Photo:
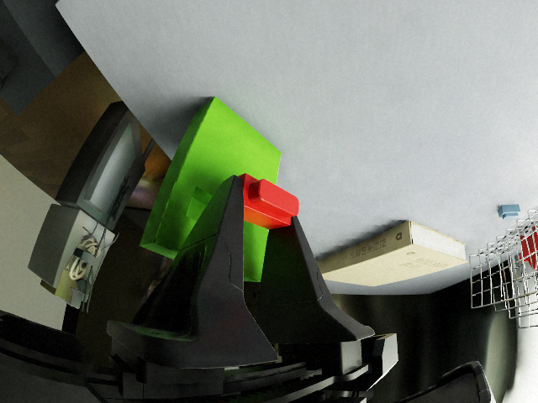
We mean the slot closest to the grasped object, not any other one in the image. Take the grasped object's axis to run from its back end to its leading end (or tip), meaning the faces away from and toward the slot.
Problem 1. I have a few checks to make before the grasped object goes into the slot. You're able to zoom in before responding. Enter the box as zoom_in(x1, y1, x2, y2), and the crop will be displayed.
zoom_in(100, 110, 280, 290)
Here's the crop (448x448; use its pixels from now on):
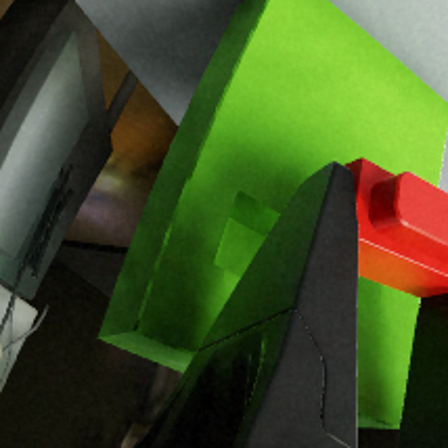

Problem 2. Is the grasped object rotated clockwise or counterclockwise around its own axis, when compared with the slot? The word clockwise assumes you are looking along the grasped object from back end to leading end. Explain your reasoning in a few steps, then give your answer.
Across its leading end, its midline runs from [363, 277] to [371, 209]
Matched to the slot, that would run from [359, 276] to [374, 211]
So it's rolled about 7° counterclockwise
=> counterclockwise

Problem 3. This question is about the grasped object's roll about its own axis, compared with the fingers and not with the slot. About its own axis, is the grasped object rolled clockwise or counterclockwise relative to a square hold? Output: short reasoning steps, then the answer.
Across its leading end, its midline runs from [363, 277] to [371, 209]
Square in the fingers, that would run from [361, 277] to [372, 209]
So it's rolled about 3° counterclockwise
=> counterclockwise

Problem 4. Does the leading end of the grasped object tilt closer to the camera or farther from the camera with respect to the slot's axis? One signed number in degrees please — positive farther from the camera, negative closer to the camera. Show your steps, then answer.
Leading end at [367, 242]
20 mm back along its center line: [442, 222]
If it were straight, that would be at [444, 220]
The difference has a component of 1.6 px closer to the camera
At about 3.41 px/mm, that's 1.6 / 3.41 = 0.5 mm
Its back end leans asin(0.5 / 20) = 1° that way, so its leading end points farther from the camera
=> 1

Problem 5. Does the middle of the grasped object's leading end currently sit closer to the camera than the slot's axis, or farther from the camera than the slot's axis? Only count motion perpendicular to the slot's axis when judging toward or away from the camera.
farther

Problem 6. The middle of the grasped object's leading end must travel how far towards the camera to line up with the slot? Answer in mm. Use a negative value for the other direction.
8.8
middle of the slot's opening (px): [294, 262]
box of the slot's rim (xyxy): [213, 189, 361, 327]
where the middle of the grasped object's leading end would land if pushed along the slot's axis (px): [325, 255]
